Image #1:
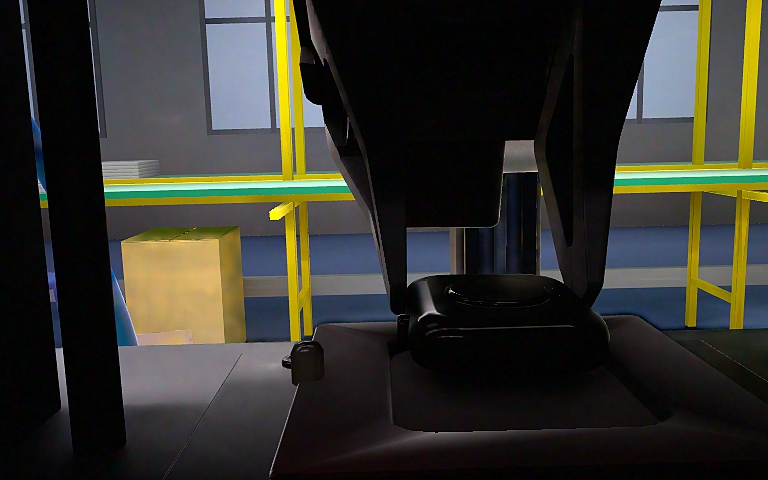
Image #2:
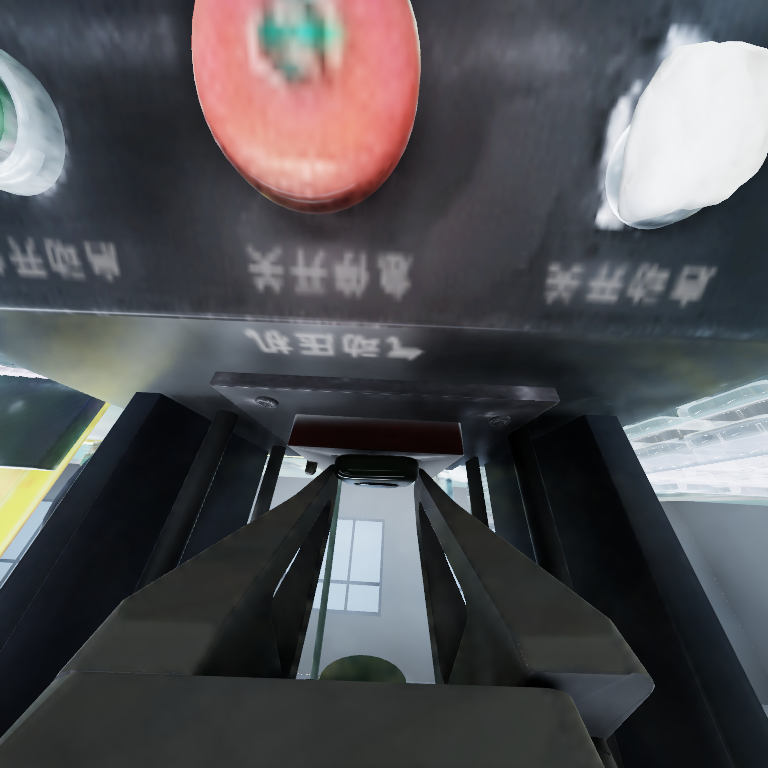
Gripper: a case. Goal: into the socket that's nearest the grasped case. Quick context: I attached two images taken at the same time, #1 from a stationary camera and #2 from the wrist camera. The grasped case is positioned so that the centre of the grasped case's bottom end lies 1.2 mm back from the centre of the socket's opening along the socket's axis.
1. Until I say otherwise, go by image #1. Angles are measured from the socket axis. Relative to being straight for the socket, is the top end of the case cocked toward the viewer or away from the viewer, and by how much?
Toward the viewer, 2°
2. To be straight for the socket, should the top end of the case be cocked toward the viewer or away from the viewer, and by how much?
Away from the viewer, 2°
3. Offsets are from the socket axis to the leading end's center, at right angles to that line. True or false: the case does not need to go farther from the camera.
True
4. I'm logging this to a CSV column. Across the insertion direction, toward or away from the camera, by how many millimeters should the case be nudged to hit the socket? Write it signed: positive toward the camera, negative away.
17
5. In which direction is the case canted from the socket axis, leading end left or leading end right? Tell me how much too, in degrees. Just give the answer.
left, 1°
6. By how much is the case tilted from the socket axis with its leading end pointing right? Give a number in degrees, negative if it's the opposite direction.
-1
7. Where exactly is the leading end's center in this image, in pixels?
(495, 339)
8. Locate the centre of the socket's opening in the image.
(506, 371)
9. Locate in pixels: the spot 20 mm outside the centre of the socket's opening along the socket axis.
(506, 269)
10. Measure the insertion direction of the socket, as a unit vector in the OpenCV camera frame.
[0.03, 0.99, 0.15]
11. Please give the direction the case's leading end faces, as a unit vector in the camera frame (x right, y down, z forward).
[0.01, 0.98, 0.18]
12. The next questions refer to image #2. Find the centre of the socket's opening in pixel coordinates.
(376, 466)
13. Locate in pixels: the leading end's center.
(377, 462)
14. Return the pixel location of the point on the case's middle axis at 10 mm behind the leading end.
(376, 483)
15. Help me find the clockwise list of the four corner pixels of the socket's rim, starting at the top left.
(327, 453), (424, 459), (412, 475), (343, 471)
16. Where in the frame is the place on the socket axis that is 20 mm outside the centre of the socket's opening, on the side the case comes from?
(374, 504)
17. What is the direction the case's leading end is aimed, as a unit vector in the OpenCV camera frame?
[0.03, -0.88, 0.48]
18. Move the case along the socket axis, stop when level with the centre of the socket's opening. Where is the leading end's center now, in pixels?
(377, 460)
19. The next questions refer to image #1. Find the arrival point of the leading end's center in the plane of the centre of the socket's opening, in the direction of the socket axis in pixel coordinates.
(495, 344)
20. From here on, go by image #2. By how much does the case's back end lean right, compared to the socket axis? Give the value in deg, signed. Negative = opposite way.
+1
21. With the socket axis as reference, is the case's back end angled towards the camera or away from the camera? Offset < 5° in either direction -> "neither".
neither
